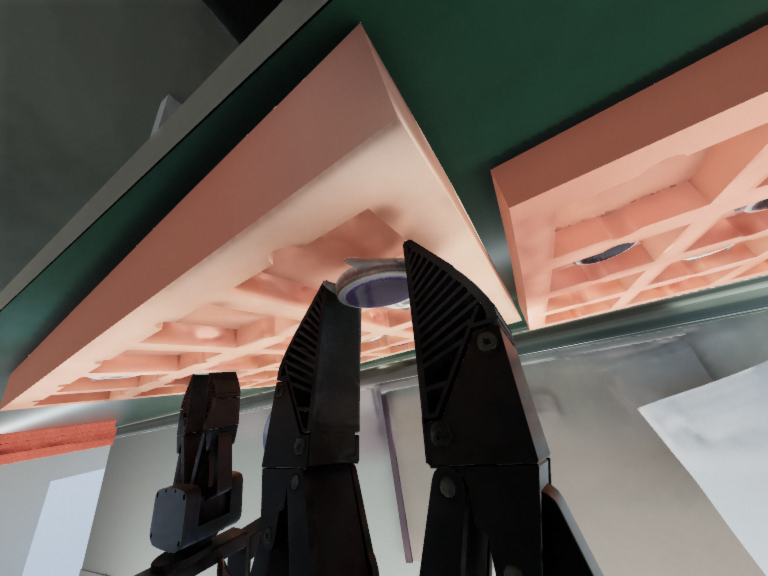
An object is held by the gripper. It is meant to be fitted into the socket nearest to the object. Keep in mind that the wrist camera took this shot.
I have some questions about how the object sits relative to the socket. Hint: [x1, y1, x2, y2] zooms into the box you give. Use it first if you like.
[70, 10, 530, 470]
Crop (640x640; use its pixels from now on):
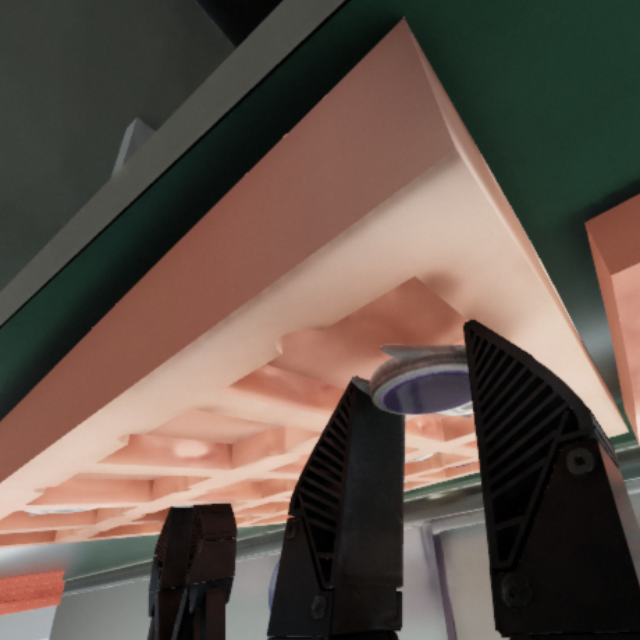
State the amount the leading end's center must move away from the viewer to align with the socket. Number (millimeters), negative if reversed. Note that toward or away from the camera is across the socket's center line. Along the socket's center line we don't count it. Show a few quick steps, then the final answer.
Leading end at (430, 368), socket at (373, 373)
Gap along the axis ≈ 2.6 mm
Pushed straight in, it lands at (428, 362)
Its miss has a component of 3.6 px toward the viewer
Scale that way ≈ 1.32 px/mm
Offset = 3.6 / 1.32 = 2.7 mm
Answer: 2.7
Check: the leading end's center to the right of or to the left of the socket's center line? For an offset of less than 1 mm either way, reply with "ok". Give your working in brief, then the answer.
Leading end at (430, 368), socket at (373, 373)
Gap along the axis ≈ 2.6 mm
Pushed straight in, it lands at (428, 362)
Its miss has a component of 56.4 px to the right
Scale that way ≈ 2.88 px/mm
Offset = 56.4 / 2.88 = 19.6 mm
Answer: right
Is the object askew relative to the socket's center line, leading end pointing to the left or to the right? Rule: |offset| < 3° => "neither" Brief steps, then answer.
Leading end at (430, 368)
10 mm back along its center line: (434, 395)
If it were straight, that would be at (434, 395)
The difference has a component of 0.0 px to the right
At about 2.98 px/mm, that's 0.0 / 2.98 = 0.0 mm
Its back end leans asin(0.0 / 10) = 0° that way
Answer: neither
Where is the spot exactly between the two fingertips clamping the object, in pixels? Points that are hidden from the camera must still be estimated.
(429, 366)
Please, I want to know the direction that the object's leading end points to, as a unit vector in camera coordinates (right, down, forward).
[-0.17, -0.91, 0.39]
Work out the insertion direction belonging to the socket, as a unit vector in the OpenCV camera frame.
[-0.17, -0.90, 0.39]
